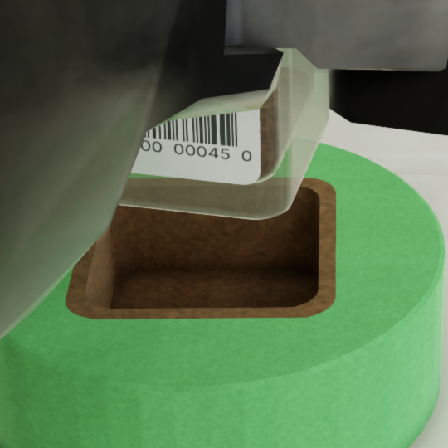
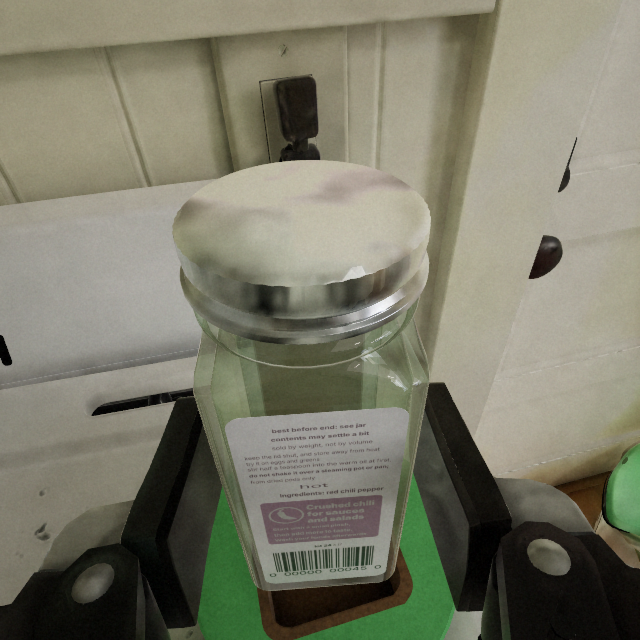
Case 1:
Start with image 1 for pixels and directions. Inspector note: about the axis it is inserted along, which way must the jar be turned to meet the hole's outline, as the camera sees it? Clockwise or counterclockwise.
counterclockwise
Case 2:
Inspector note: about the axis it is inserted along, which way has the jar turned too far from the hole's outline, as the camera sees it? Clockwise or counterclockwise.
clockwise
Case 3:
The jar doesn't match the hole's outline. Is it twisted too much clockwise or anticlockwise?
clockwise
